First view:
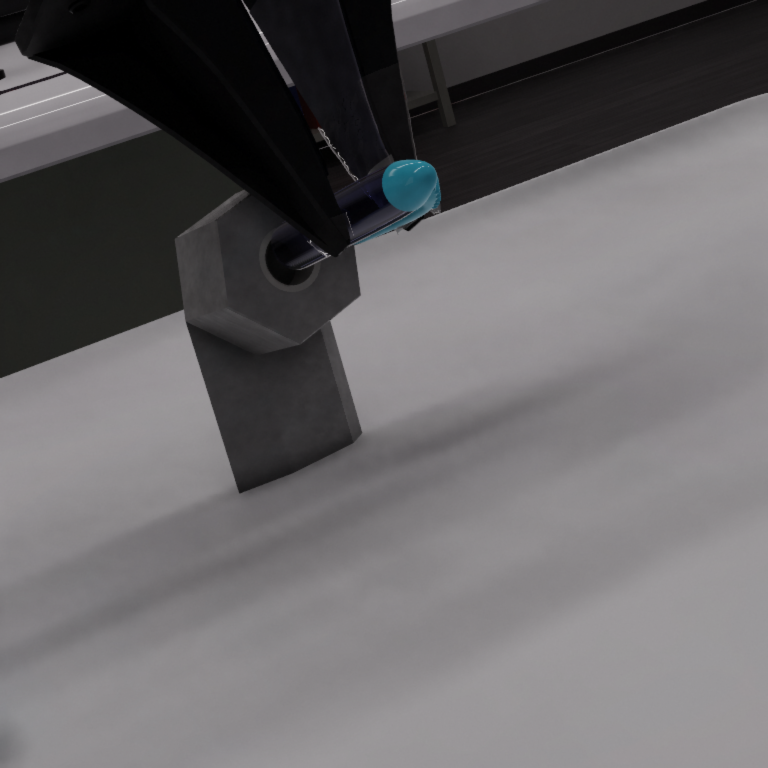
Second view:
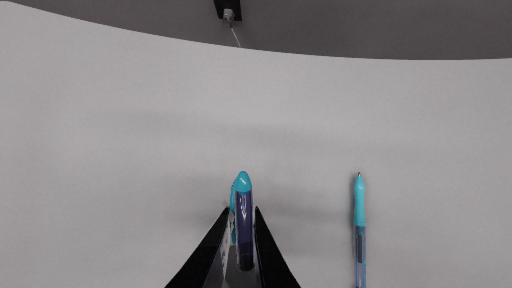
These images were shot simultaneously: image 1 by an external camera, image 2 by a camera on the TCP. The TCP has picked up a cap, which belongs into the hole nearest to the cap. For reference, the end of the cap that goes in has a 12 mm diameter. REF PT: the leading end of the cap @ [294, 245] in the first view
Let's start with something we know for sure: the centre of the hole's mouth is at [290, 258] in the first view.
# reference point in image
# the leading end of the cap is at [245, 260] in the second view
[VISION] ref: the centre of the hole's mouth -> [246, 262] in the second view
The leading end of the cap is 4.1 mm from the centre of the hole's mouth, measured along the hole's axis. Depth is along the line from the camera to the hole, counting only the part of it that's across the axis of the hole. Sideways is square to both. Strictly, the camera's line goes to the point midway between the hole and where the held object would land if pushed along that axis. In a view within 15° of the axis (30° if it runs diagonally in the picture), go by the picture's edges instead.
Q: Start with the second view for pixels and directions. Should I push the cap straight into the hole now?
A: No. Tilt the cap's rear end 3° farther from the camera, pivoting on its leading end. Shift the cap 3 mm farther from the camera. Then guide it straight in.

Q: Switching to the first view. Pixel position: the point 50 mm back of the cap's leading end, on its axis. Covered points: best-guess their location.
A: [390, 193]

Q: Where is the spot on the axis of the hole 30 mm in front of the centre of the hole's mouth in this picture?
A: [346, 238]

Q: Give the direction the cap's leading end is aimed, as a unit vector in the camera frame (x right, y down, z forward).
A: [-0.45, 0.14, 0.88]

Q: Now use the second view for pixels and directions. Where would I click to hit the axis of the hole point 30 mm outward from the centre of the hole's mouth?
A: [246, 225]

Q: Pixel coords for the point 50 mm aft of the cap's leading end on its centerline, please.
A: [243, 196]

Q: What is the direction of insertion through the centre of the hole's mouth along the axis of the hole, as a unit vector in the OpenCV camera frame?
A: [0.00, 0.98, 0.17]

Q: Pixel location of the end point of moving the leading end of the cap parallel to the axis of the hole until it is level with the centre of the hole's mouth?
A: [246, 265]

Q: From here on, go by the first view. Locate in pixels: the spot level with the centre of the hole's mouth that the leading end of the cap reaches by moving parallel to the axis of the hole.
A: [287, 247]
